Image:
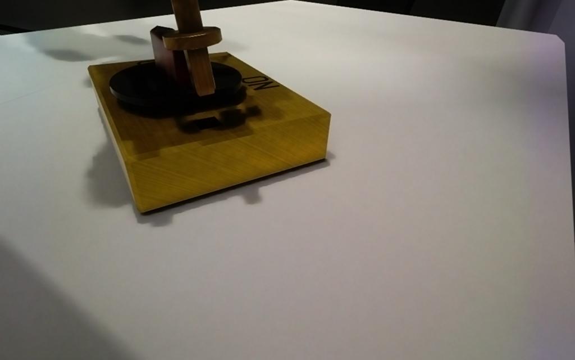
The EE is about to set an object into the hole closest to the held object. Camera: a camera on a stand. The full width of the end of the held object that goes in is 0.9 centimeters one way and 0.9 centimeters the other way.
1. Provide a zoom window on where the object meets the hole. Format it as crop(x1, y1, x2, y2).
crop(100, 0, 270, 170)
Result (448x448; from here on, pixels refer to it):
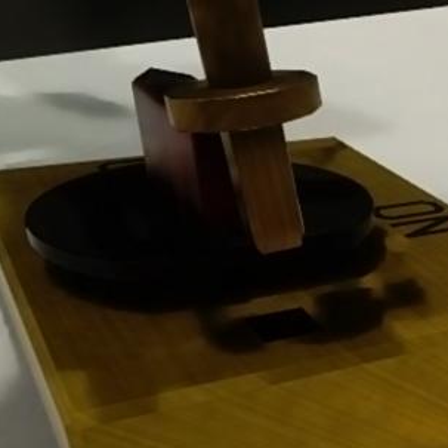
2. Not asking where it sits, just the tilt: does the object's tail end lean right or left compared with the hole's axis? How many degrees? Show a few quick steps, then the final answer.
Lower end at (277, 245)
30 mm back along its center line: (236, 62)
If it were straight, that would be at (258, 62)
The difference has a component of 22.8 px left
At about 6.44 px/mm, that's 22.8 / 6.44 = 3.5 mm
Its tail end leans asin(3.5 / 30) = 7° that way, so its lower end points right
Answer: 7 degrees left
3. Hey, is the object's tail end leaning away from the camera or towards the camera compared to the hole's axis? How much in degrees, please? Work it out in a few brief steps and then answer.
Lower end at (277, 245)
30 mm back along its center line: (236, 62)
If it were straight, that would be at (258, 62)
The difference has a component of 1.7 px away from the camera
At about 1.16 px/mm, that's 1.7 / 1.16 = 1.5 mm
Its tail end leans asin(1.5 / 30) = 3° that way, so its lower end points towards the camera
Answer: 3 degrees away
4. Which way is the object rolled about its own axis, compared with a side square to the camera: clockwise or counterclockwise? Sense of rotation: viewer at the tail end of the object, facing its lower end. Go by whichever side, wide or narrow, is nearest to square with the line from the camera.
Counterclockwise
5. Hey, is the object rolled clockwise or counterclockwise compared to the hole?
Clockwise
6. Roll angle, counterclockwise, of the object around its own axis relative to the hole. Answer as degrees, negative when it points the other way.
-6
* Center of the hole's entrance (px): (283, 324)
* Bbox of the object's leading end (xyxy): [250, 235, 304, 256]
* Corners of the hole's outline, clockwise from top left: (246, 319), (299, 308), (320, 330), (266, 341)
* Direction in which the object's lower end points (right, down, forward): [0.08, 0.83, 0.55]
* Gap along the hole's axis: 15.4 mm
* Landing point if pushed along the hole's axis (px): (285, 324)
